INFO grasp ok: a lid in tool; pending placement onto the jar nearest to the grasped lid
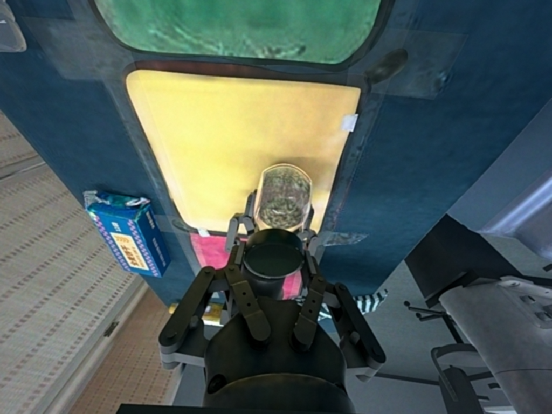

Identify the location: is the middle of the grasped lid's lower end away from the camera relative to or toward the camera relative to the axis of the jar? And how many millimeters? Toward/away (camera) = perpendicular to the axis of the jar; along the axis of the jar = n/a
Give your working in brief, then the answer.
Leading end at (274,248), jar at (279,220)
Gap along the axis ≈ 35.1 mm
Pushed straight on, it lands at (277,226)
Its miss has a component of 5.4 px away from the camera
Scale that way ≈ 0.56 px/mm
Offset = 5.4 / 0.56 = 9.6 mm
=> away, 9.6 mm

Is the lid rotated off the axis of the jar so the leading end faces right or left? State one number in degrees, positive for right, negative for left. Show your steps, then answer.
Leading end at (274,248)
10 mm back along its center line: (274,255)
If it were straight, that would be at (273,255)
The difference has a component of 0.8 px right
At about 0.92 px/mm, that's 0.8 / 0.92 = 0.9 mm
Its tail end leans asin(0.9 / 10) = 5° that way, so its leading end points left
=> -5

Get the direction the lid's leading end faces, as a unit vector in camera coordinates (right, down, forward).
[0.01, -0.60, 0.80]

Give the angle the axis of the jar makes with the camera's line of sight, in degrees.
44°
